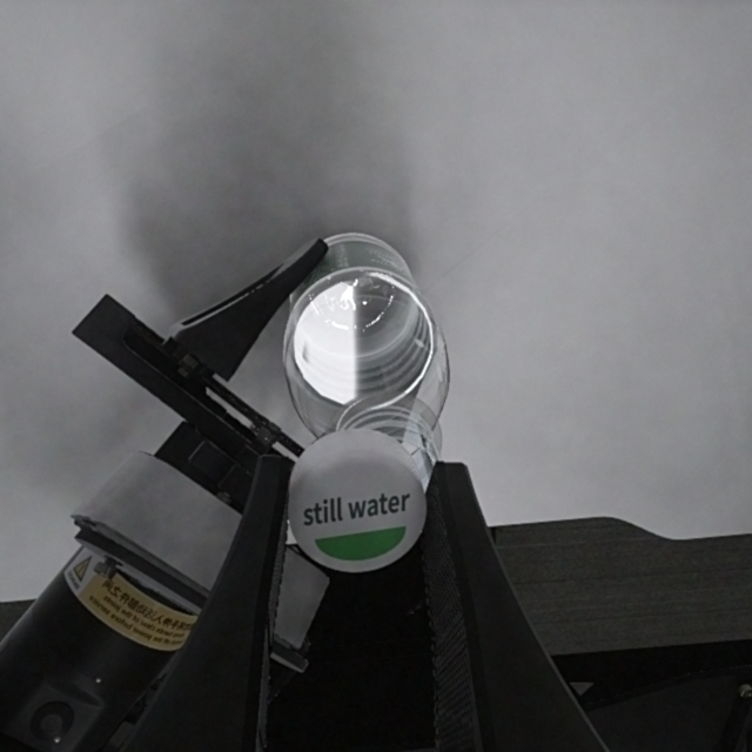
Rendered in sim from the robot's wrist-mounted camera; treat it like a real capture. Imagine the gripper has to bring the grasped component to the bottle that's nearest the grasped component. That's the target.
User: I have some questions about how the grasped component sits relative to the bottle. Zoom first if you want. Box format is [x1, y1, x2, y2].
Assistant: [230, 340, 510, 620]
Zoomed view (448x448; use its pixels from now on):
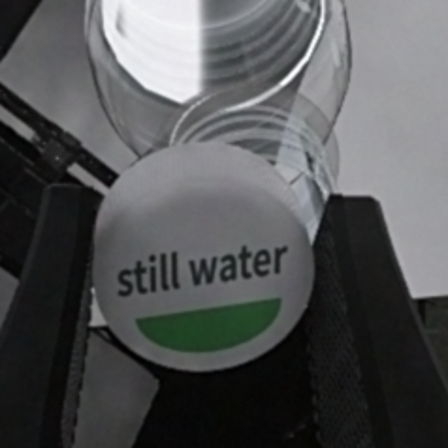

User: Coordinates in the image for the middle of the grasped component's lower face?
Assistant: (200, 237)

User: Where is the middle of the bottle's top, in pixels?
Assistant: (256, 225)

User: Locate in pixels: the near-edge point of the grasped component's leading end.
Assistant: (185, 142)

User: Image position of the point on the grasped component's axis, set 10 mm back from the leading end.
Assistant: (204, 273)

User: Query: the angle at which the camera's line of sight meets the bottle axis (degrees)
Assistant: 34.3 degrees

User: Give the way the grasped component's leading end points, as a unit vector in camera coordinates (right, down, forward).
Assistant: [-0.08, -0.32, 0.94]

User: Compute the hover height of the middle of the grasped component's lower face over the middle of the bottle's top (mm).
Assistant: 2 mm

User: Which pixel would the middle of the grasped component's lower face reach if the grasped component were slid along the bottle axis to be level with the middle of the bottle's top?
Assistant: (200, 229)

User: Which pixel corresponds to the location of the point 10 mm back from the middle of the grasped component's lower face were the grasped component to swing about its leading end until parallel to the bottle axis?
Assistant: (205, 277)

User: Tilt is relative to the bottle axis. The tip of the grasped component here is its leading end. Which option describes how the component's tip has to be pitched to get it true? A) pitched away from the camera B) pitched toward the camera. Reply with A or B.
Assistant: B
